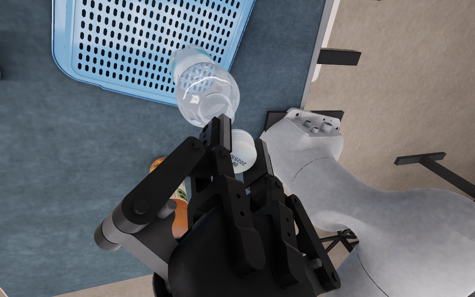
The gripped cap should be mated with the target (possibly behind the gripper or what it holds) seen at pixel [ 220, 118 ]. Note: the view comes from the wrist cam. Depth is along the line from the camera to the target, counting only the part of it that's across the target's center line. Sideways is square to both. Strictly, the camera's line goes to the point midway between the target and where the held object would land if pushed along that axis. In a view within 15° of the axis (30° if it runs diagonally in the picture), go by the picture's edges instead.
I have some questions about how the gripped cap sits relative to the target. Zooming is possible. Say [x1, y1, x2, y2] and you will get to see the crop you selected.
[180, 90, 280, 190]
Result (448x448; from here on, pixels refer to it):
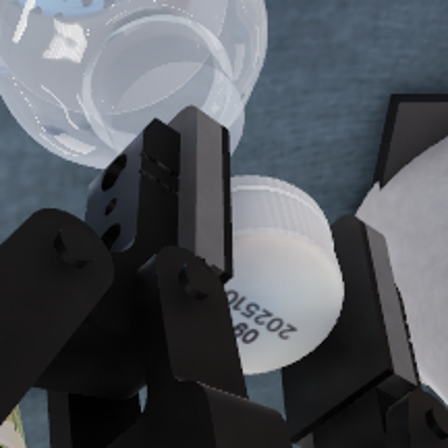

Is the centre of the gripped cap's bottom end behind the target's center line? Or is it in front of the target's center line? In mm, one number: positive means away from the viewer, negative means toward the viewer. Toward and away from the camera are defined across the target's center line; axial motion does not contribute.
11

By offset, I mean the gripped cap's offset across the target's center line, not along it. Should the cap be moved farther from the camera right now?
No

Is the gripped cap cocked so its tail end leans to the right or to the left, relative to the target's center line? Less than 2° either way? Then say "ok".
left

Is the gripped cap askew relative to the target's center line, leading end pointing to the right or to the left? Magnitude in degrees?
right, 9°

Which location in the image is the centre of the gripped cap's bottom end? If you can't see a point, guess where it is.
(241, 252)

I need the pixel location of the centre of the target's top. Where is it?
(179, 126)

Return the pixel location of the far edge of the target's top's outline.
(207, 177)

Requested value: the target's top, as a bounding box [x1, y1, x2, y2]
[111, 61, 244, 186]

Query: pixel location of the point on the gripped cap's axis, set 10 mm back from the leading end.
(250, 289)

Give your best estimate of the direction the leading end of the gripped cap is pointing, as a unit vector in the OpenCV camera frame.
[-0.15, -0.58, 0.80]

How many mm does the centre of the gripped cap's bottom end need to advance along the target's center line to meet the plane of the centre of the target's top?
28 mm

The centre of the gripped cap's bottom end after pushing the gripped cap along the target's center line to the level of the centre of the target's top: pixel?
(198, 173)

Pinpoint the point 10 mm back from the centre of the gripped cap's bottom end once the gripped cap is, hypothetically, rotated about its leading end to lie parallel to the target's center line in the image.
(260, 286)
